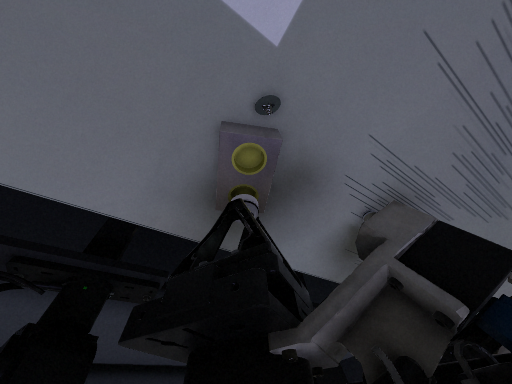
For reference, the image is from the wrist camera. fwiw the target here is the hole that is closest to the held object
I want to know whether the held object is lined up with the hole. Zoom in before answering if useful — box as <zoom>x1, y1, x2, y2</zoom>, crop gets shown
<zoom>210, 150, 310, 250</zoom>
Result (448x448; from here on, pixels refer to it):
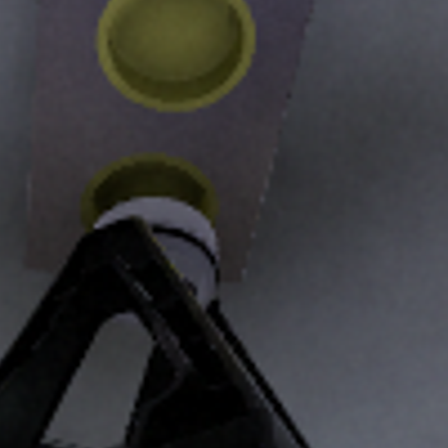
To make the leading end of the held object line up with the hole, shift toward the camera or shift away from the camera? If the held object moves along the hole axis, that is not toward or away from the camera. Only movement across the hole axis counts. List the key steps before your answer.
Leading end at (152, 245), hole at (149, 210)
Gap along the axis ≈ 20.1 mm
Pushed straight in, it lands at (149, 189)
Its miss has a component of 21.4 px toward the camera
Scale that way ≈ 3.38 px/mm
Offset = 21.4 / 3.38 = 6.3 mm
Answer: Away
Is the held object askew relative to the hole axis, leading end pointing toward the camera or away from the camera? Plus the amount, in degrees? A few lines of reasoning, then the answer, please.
Leading end at (152, 245)
10 mm back along its center line: (153, 278)
If it were straight, that would be at (154, 277)
The difference has a component of 0.5 px away from the camera
At about 3.61 px/mm, that's 0.5 / 3.61 = 0.1 mm
Its rear end leans asin(0.1 / 10) = 1° that way, so its leading end points toward the camera
Answer: Toward, 1°
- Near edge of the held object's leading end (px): (150, 195)
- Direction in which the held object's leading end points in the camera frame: [-0.06, -0.61, 0.79]
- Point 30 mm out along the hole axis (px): (154, 299)
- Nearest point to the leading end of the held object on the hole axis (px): (152, 267)
